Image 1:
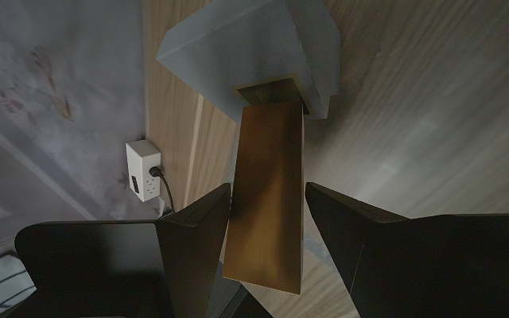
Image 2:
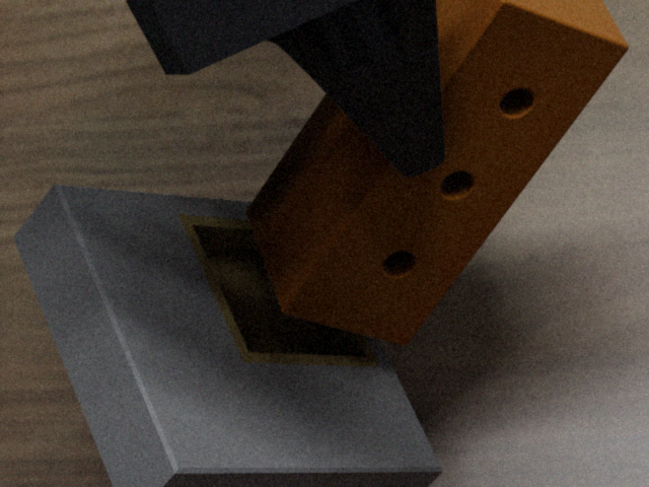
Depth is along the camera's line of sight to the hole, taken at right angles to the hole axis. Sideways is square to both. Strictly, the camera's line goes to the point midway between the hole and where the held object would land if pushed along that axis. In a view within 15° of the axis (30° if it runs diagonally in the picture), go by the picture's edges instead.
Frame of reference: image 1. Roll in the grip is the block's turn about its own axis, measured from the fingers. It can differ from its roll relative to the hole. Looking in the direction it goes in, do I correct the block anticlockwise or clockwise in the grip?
clockwise

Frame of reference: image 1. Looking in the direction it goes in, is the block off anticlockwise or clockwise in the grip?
anticlockwise

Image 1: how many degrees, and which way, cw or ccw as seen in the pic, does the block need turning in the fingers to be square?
19° cw

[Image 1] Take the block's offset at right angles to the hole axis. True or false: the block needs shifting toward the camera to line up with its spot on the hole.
True

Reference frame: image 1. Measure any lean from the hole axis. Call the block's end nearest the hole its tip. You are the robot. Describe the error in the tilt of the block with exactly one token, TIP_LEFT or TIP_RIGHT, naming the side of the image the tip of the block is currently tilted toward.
TIP_LEFT

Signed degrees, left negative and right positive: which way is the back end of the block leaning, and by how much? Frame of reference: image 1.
+8°

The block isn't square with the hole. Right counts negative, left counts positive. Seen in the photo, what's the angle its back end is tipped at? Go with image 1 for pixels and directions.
-8°

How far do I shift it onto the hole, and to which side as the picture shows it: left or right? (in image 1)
4 mm to the left

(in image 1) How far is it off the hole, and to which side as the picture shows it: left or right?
4 mm to the right

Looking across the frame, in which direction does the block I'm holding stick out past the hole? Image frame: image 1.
To the right.

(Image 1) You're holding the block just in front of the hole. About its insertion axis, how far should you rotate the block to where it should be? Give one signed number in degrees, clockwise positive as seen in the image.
-14°

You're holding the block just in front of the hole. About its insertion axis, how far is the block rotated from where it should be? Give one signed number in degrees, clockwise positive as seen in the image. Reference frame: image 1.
+14°

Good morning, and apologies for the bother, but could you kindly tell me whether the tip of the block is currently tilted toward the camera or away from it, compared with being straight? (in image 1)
Away

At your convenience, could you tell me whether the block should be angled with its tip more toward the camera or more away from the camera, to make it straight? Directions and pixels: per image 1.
Toward
